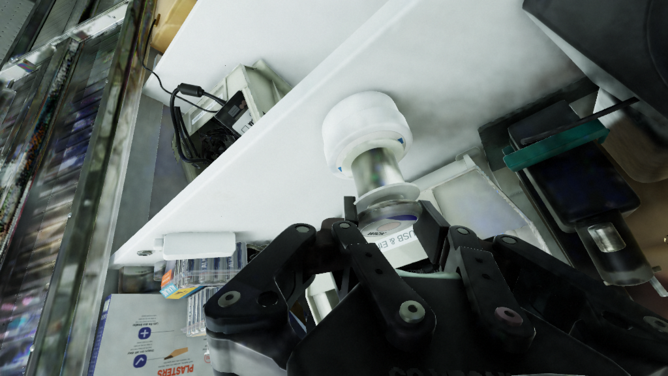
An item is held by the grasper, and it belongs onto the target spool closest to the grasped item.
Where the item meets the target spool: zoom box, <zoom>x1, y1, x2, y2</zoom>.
<zoom>330, 130, 470, 270</zoom>
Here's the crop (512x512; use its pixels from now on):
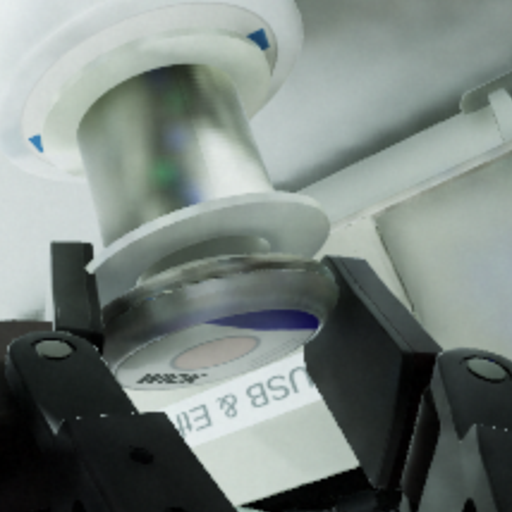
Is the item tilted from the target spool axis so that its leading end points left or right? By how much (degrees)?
0°
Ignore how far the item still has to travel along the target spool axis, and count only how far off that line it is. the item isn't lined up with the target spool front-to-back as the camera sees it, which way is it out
back, away from the camera
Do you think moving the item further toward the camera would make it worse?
No
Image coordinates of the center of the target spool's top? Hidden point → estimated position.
(204, 270)
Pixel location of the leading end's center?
(195, 290)
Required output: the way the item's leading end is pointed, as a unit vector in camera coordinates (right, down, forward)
[-0.20, -0.87, 0.46]
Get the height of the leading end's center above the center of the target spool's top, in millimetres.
1
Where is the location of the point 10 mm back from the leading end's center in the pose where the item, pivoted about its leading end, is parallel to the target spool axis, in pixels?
(213, 345)
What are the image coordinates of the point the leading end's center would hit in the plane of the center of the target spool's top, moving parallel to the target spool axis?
(194, 286)
